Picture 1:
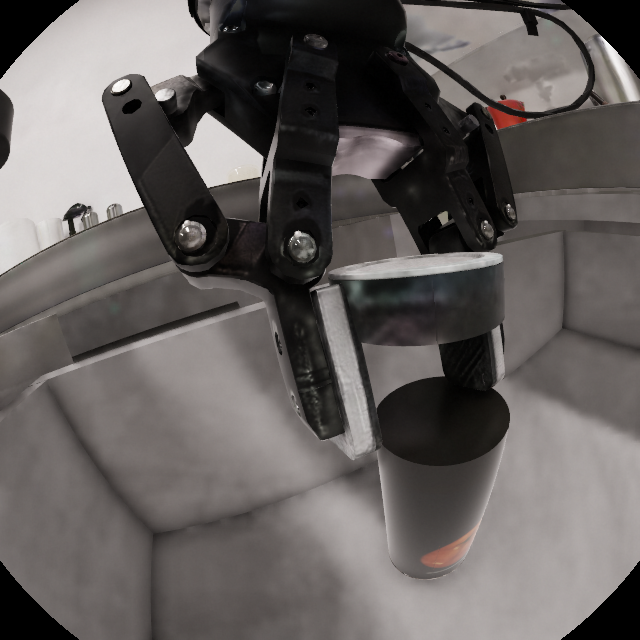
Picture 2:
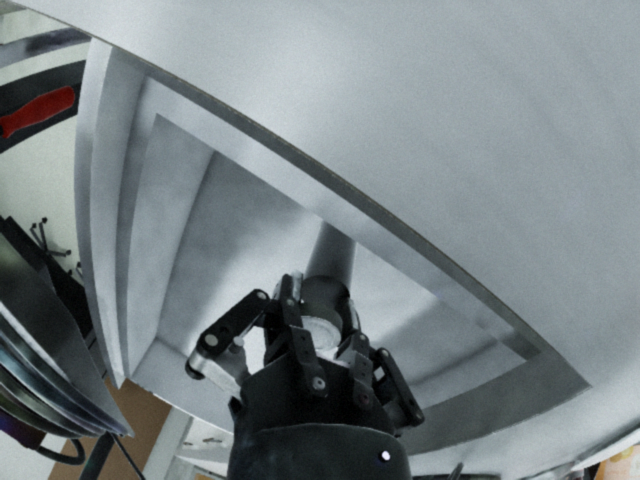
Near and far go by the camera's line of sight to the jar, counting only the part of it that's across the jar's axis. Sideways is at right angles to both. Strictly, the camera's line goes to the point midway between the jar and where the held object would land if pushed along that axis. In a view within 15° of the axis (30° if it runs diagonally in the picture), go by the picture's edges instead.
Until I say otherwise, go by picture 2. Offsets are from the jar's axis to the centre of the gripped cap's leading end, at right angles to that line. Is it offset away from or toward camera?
Toward

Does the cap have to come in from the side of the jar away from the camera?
No

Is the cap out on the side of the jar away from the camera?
No

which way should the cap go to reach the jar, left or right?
right

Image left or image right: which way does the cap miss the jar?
Image left

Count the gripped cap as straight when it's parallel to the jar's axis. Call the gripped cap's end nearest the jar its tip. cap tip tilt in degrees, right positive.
-4

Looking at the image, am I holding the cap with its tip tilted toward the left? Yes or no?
Yes

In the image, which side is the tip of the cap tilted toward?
Left
